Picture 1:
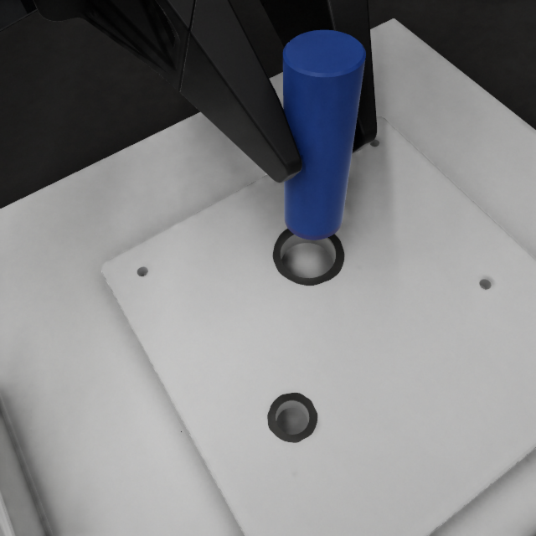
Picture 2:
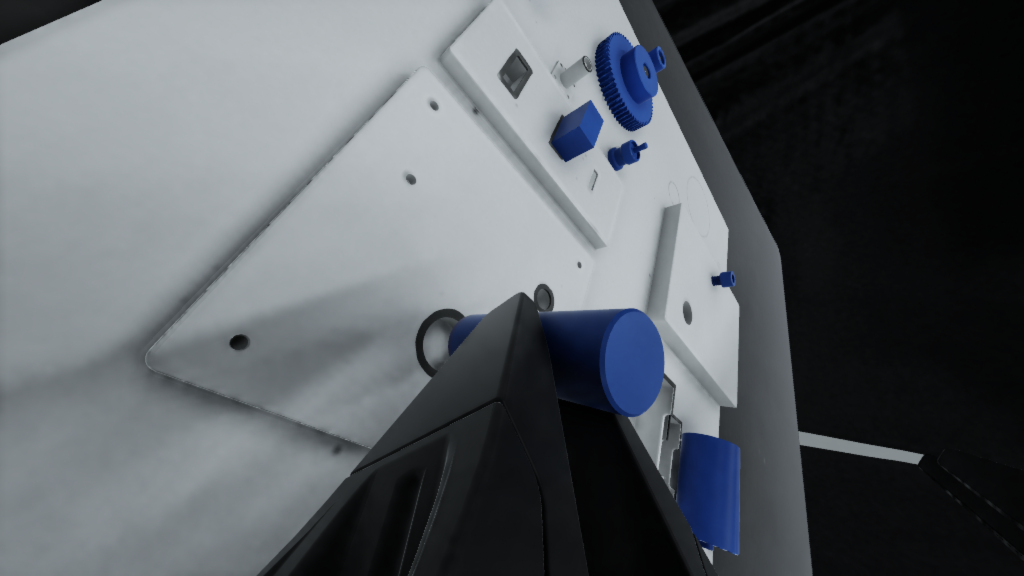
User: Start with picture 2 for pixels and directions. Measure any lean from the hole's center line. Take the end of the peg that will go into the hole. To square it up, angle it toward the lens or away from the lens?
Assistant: Toward the lens
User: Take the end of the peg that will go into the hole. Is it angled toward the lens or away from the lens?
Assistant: Away from the lens
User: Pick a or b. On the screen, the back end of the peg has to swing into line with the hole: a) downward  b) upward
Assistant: b
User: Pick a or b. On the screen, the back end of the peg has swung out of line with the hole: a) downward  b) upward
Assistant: a
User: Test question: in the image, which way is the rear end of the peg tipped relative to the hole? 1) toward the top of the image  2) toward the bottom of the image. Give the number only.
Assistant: 2
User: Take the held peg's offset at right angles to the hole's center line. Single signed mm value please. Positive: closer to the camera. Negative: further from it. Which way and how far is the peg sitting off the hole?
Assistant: 2
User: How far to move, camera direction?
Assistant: 2 mm away from the camera.
